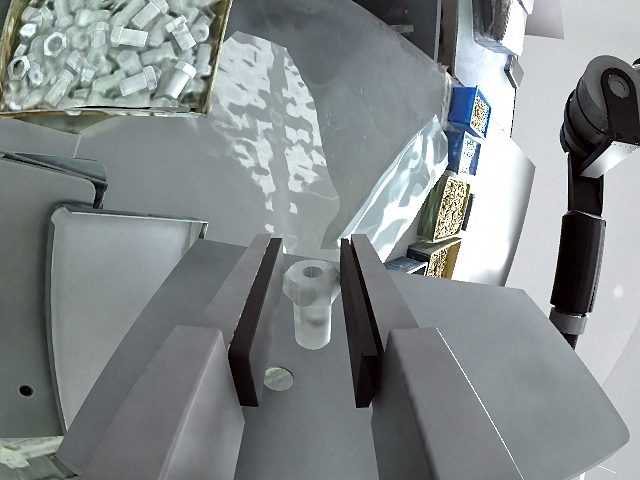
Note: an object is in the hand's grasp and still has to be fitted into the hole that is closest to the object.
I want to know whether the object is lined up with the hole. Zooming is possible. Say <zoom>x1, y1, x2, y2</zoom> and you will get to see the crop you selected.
<zoom>180, 210, 400, 430</zoom>
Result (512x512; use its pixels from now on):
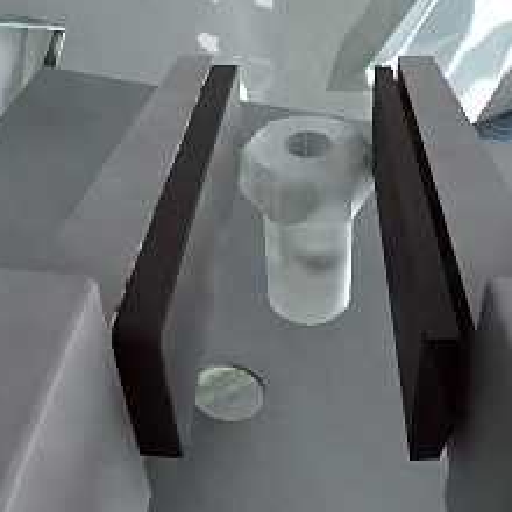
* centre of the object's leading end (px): [309, 298]
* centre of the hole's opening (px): [227, 391]
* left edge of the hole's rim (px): [191, 382]
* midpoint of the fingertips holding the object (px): [305, 111]
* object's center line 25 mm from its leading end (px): [307, 144]
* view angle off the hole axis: 37.4°
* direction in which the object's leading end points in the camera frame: [-0.01, 0.90, 0.44]
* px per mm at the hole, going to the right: 6.6
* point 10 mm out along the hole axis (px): [234, 350]
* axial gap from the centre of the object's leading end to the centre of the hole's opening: 20.2 mm
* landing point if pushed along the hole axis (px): [286, 387]
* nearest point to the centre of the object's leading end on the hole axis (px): [242, 301]
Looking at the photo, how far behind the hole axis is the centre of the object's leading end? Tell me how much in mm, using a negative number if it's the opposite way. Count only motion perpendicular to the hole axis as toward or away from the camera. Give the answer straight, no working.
+3.1
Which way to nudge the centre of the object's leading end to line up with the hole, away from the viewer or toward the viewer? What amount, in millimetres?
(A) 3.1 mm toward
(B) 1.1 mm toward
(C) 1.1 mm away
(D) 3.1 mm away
A
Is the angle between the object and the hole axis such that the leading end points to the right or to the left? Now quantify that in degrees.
right, 10.1°
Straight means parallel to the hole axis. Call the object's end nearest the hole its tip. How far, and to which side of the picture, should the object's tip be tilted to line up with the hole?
10.1° to the left
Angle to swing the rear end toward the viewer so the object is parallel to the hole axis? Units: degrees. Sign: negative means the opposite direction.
-1.2
